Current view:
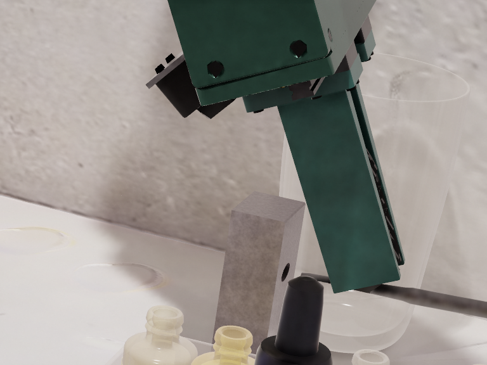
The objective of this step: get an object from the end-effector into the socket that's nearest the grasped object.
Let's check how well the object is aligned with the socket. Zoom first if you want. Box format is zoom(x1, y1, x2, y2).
zoom(240, 220, 340, 320)
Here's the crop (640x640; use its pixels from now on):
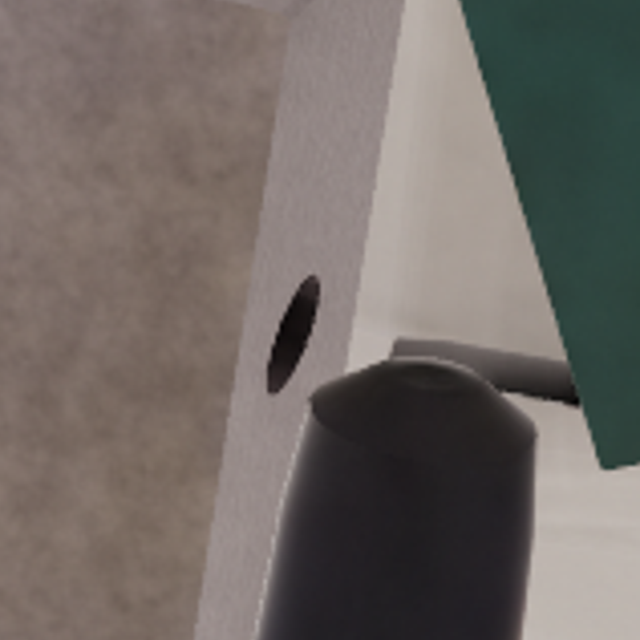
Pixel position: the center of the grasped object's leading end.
(392, 350)
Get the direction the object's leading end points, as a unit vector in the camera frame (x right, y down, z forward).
[-0.97, -0.18, 0.13]
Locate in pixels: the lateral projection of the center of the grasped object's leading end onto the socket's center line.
(406, 361)
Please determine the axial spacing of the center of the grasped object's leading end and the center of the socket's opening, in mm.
7
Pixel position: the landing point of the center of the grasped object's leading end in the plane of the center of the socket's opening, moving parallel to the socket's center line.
(277, 323)
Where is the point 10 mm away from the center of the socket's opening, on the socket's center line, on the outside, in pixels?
(460, 374)
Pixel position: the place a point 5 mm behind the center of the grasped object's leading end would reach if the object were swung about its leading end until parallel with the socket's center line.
(477, 370)
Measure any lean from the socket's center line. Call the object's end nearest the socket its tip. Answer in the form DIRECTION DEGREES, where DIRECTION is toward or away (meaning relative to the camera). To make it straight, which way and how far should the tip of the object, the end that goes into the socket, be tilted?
away 6
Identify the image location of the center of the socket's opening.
(293, 334)
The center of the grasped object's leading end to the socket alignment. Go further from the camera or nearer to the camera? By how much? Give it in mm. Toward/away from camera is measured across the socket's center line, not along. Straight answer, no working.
5 mm further
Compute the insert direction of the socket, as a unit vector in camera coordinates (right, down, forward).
[-0.95, -0.21, 0.24]
